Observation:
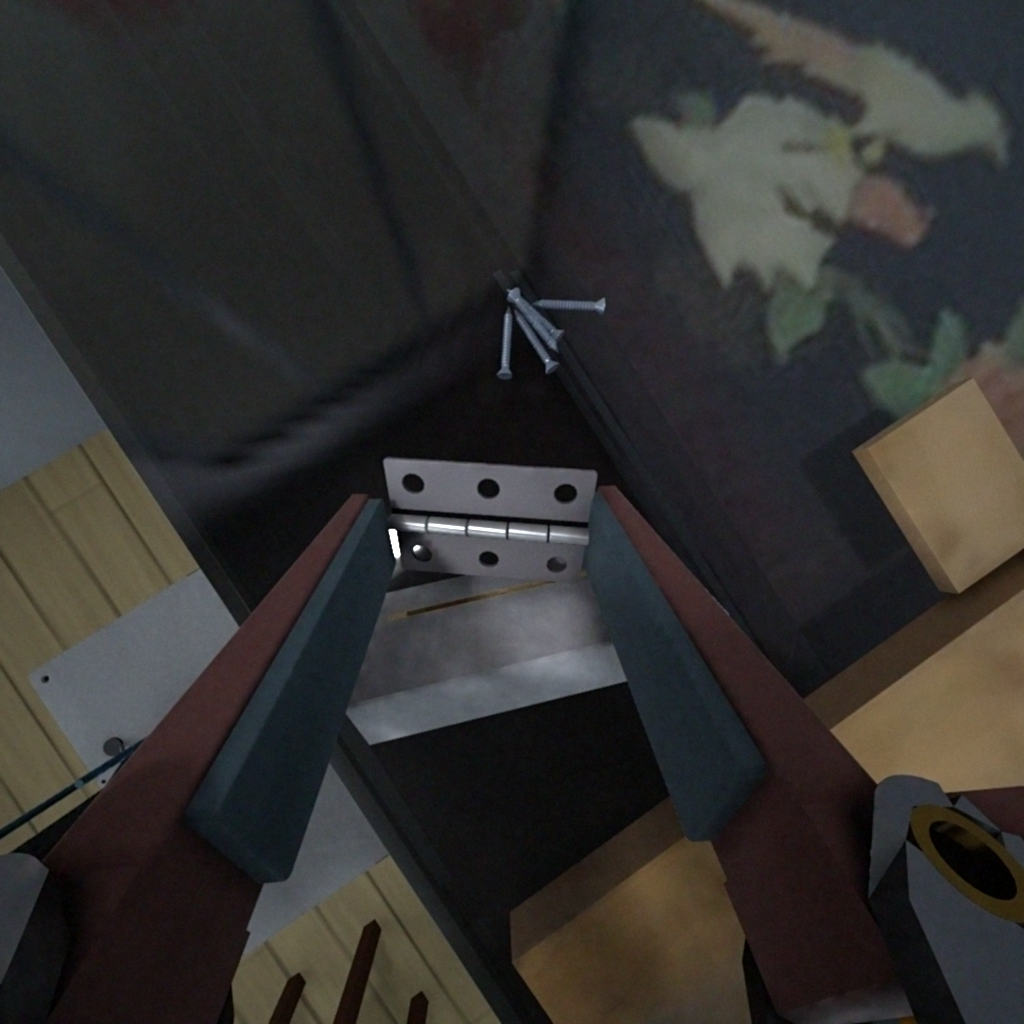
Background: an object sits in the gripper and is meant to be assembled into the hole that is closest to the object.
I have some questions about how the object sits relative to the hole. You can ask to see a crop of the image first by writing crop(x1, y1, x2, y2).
crop(340, 440, 610, 710)
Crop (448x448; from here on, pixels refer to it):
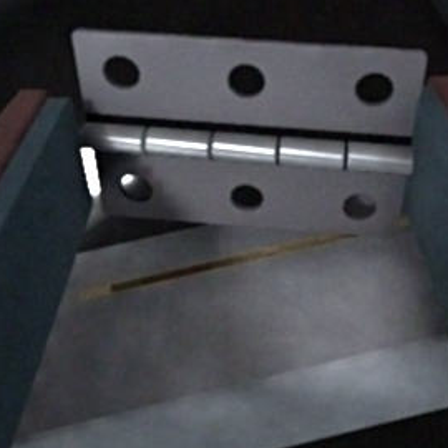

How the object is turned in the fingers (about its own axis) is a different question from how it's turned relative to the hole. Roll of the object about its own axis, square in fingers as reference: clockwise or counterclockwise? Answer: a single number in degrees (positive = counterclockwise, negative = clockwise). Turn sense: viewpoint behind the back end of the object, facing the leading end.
-9

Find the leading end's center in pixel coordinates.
(247, 224)

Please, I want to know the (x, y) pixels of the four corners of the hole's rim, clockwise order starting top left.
(110, 284), (393, 219), (396, 227), (109, 293)

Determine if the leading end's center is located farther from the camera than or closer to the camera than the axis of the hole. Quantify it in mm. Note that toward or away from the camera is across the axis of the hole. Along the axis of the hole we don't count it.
Farther, 0.7 mm

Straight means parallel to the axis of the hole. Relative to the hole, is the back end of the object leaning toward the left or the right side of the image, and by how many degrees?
Toward the right side, 11 degrees

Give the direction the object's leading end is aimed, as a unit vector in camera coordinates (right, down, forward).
[-0.03, 0.86, 0.52]

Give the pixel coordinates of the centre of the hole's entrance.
(254, 255)

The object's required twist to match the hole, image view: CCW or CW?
CCW

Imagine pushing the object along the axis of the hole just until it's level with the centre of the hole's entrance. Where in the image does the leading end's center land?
(254, 252)

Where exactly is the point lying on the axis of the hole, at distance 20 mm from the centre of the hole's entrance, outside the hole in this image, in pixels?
(229, 162)

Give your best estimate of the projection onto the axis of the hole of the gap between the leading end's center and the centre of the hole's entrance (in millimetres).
6.5 mm

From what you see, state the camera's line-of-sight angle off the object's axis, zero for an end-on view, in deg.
49°

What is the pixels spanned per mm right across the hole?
5.9

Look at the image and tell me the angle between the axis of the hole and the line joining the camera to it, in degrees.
46°
